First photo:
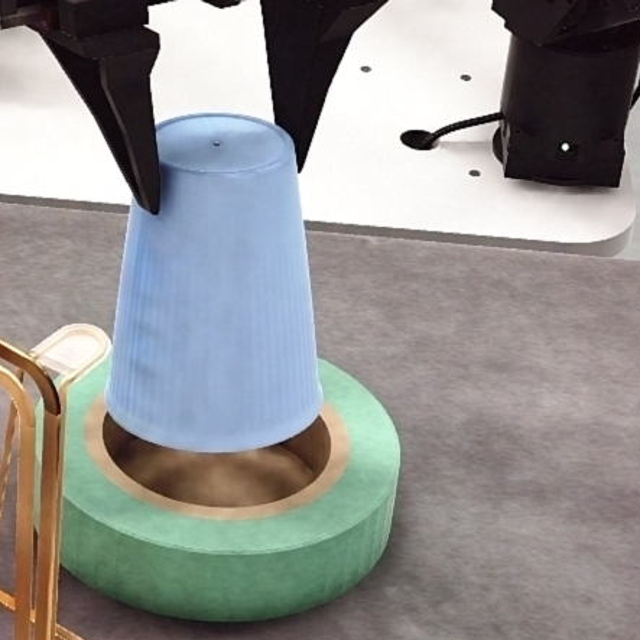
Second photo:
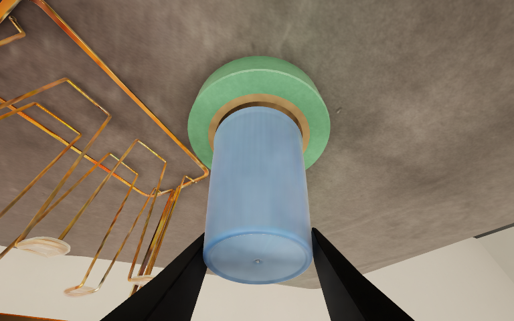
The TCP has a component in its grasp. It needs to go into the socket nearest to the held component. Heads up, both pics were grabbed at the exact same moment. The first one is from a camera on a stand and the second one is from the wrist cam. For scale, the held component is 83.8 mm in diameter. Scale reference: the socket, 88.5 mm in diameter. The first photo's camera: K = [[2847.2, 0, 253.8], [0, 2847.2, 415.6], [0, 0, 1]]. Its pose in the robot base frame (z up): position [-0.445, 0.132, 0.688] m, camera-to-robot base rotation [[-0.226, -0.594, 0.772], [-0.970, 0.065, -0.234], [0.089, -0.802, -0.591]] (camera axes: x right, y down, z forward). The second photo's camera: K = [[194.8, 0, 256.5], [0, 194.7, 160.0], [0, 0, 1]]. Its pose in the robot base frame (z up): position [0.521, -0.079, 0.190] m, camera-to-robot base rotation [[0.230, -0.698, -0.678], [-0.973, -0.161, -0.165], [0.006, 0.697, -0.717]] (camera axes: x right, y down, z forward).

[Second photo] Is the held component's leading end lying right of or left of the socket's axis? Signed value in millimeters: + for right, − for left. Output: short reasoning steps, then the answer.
Leading end at [258, 148], socket at [258, 141]
Gap along the axis ≈ 15.9 mm
Pushed straight in, it lands at [258, 138]
Its miss has a component of 0.9 px left
Scale that way ≈ 0.98 px/mm
Offset = 0.9 / 0.98 = 0.9 mm
=> -0.9
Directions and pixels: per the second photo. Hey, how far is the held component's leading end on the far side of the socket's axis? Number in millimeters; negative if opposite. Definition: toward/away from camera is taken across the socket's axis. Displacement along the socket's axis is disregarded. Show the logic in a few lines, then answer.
The second photo: leading end at [258, 148], socket at [258, 141]
The first photo: leading end at [213, 397], socket at [217, 436]
Let g be the gap along the axis, d the offset away from the second photo's camera, and s the offset to the right in the second photo
s ≈ -0.9 mm
In the second photo it looks 6.8 mm out along the axis: 0.62 g + 0.78 d = 6.8
In the first photo it looks 14.6 mm out along the axis: 0.8 g - 0.52 d + 0.3 s = 14.6
Solving: g = 16.0 mm, d = -4.0 mm
=> -4.0
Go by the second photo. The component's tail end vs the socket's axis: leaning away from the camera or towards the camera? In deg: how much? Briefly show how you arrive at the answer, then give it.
If it were straight, the component would be seen about 41° from end-on
It's seen about 33° from end-on
Its tail end leans 41 - 33 = 8° towards the camera, so its leading end points away from the camera
=> towards, 8 degrees
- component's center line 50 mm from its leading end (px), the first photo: [215, 281]
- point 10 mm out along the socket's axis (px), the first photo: [219, 415]
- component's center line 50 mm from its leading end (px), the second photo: [258, 185]
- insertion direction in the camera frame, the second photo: [-0.01, -0.70, 0.72]
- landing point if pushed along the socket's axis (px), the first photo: [210, 430]
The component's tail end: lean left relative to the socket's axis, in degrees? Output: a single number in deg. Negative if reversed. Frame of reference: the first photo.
4
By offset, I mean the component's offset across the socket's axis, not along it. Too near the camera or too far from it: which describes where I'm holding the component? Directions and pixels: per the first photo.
Too far from it.
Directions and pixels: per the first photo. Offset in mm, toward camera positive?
-3.0 mm
